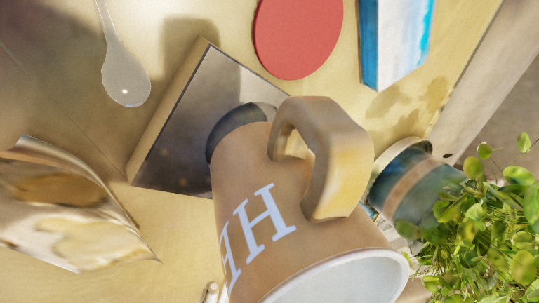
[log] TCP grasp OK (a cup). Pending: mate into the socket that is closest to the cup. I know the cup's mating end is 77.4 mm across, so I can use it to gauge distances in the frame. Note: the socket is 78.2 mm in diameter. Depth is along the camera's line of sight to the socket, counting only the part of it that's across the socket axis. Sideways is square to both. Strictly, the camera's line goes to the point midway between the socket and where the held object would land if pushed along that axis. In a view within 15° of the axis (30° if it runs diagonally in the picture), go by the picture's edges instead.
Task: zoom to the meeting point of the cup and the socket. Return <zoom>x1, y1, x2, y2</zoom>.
<zoom>160, 3, 460, 303</zoom>
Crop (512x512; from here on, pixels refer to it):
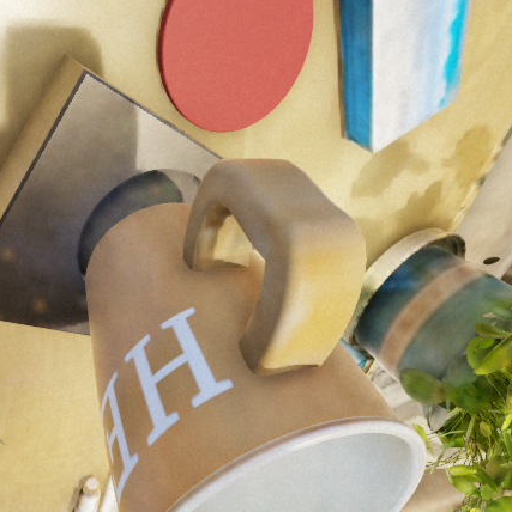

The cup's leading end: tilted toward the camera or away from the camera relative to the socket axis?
Away

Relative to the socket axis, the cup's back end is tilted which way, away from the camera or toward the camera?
Toward

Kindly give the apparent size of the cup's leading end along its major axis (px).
153 px

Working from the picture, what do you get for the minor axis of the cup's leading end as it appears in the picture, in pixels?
117 px

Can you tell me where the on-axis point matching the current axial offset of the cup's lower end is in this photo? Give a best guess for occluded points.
(168, 258)

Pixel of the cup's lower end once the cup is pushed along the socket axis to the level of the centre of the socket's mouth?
(146, 249)

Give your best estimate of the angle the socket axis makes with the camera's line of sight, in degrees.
43°

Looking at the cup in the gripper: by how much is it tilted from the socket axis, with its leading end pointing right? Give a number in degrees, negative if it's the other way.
+9

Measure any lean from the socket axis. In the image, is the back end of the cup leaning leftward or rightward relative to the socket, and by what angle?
Leftward, 9°

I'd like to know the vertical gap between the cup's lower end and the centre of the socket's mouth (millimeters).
18 mm

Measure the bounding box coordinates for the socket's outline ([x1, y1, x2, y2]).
[77, 168, 216, 301]

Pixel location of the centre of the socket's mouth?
(151, 239)

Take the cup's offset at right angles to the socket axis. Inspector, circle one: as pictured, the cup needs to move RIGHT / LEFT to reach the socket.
Right

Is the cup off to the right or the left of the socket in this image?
The left

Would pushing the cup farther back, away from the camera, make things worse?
Yes

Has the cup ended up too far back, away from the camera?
Yes

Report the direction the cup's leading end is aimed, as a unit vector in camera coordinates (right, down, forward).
[-0.32, -0.55, 0.77]

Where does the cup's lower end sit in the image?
(162, 269)
